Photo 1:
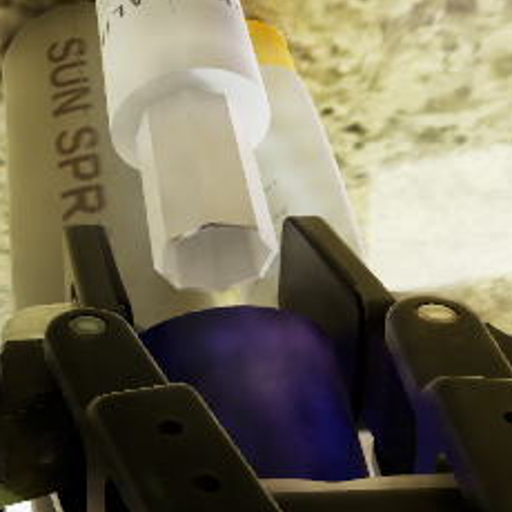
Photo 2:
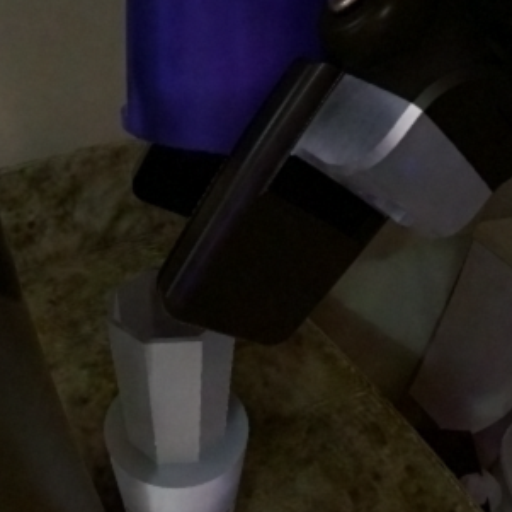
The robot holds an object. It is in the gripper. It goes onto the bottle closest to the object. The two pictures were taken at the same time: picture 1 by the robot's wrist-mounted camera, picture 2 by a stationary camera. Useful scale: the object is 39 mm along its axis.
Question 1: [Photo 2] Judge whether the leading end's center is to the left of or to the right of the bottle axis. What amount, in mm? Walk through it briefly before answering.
Leading end at (235, 123), bottle at (170, 300)
Gap along the axis ≈ 29.5 mm
Pushed straight on, it lands at (225, 275)
Its miss has a component of 54.8 px right
Scale that way ≈ 5.46 px/mm
Offset = 54.8 / 5.46 = 10.0 mm
So: right, 10.0 mm
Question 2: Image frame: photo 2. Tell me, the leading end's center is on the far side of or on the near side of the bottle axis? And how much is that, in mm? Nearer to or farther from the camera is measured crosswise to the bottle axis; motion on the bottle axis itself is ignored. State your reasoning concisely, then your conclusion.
Photo 2: leading end at (235, 123), bottle at (170, 300)
Photo 1: leading end at (221, 364), bottle at (215, 259)
Let g be the gap along the axis, d the offset away from photo 2's camera, and s the offset to the right in photo 2
s ≈ 10.0 mm
In photo 2 it looks 28.0 mm out along the axis: 0.8 g + 0.6 d - 0.05 s = 28.0
In photo 1 it looks 16.8 mm out along the axis: 0.82 g - 0.28 d - 0.5 s = 16.8
Solving: g = 29.4 mm, d = 8.3 mm
So: far side, 8.3 mm
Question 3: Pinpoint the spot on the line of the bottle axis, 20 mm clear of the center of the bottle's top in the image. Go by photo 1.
(233, 349)
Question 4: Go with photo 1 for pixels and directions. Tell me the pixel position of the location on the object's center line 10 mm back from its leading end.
(232, 420)
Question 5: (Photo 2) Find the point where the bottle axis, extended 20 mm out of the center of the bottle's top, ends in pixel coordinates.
(167, 195)
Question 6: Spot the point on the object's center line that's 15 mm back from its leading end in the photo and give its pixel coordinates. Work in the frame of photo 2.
(241, 31)
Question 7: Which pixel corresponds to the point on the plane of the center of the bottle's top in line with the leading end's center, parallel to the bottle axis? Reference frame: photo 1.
(195, 222)
